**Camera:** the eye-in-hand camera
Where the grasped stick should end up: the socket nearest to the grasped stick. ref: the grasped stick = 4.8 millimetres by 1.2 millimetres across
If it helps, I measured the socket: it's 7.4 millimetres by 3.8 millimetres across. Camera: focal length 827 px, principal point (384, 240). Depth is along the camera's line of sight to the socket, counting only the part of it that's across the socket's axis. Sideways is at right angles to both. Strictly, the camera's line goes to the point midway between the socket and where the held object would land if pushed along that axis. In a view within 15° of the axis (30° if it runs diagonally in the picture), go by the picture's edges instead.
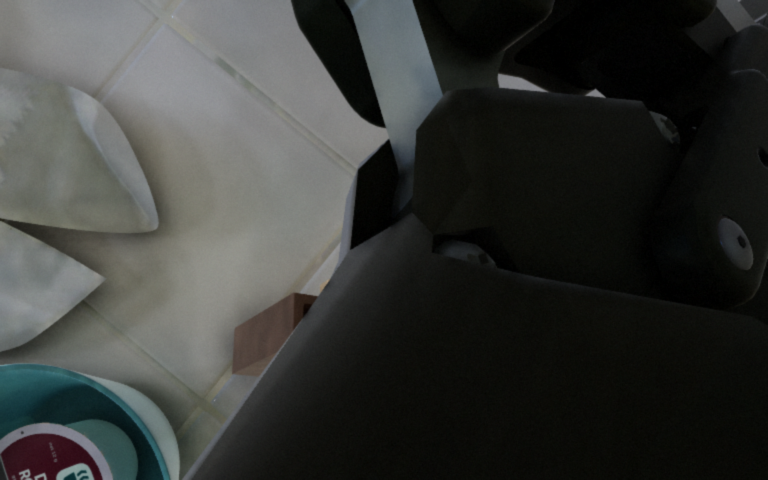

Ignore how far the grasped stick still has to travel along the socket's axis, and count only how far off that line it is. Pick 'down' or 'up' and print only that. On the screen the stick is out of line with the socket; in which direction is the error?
up

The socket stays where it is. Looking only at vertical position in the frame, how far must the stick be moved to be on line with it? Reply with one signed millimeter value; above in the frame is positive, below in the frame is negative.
-5 mm

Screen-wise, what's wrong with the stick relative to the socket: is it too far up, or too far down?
It's too far up on the screen.

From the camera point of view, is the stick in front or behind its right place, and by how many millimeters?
Behind, 5 mm

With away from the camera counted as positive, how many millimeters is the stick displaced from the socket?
5 mm
